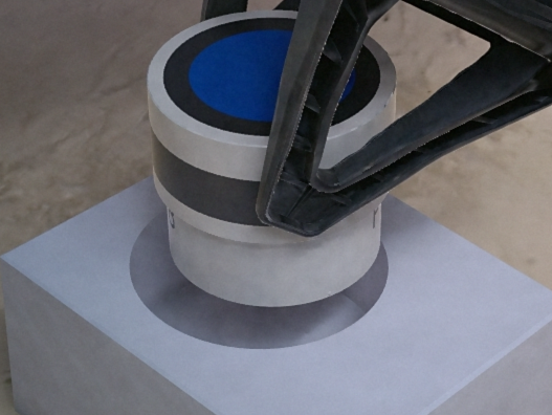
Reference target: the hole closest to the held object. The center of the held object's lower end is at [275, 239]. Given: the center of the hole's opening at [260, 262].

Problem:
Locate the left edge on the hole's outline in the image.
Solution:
[129, 259]
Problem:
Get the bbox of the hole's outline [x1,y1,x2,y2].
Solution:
[129, 184, 387, 349]
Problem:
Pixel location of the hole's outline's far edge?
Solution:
[262, 184]
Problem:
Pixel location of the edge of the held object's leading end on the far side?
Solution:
[276, 176]
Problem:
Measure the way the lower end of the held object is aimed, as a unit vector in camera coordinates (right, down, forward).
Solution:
[-0.06, 0.79, 0.61]
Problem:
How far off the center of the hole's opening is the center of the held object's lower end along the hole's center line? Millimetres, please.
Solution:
2.5 mm
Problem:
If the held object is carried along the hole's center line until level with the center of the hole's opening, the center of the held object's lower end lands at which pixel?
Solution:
[275, 247]
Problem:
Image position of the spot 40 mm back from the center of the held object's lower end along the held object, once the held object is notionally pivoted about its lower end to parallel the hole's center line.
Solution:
[279, 97]
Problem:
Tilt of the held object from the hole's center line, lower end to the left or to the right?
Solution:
right
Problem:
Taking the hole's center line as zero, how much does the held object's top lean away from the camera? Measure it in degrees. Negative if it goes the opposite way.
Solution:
0
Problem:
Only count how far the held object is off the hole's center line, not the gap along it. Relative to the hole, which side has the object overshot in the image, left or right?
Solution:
Right
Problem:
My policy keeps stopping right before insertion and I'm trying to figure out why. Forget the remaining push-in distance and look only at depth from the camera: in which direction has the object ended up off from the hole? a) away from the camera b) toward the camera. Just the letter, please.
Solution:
a
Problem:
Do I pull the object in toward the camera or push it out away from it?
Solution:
Pull it in toward the camera, 5.4 mm.
